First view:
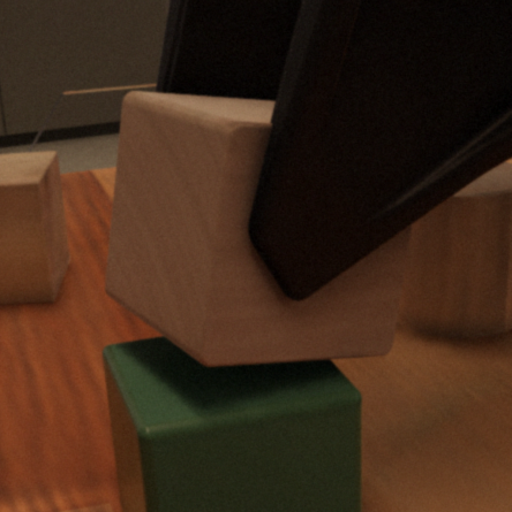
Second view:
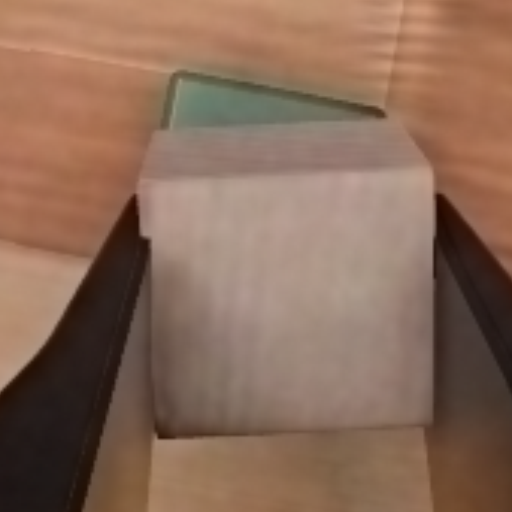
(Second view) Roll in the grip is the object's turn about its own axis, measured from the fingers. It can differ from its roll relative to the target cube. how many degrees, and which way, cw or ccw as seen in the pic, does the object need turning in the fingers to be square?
2° cw
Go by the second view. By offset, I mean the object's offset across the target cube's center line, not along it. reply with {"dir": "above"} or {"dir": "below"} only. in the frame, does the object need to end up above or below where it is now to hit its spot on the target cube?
{"dir": "above"}
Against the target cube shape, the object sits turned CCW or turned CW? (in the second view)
CCW
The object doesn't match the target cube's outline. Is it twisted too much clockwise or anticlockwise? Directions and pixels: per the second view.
anticlockwise
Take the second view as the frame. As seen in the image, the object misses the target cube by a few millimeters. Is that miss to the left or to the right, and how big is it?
To the right, 2.7 mm
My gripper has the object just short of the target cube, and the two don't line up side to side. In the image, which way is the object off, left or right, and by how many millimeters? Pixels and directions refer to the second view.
Right, 2.7 mm
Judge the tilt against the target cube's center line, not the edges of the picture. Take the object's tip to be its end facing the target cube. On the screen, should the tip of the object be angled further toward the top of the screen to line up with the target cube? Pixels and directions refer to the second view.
No
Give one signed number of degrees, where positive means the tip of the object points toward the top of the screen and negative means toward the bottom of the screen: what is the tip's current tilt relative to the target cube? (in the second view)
12
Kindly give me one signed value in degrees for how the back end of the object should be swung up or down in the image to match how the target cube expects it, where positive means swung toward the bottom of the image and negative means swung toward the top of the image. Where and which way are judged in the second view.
-12°
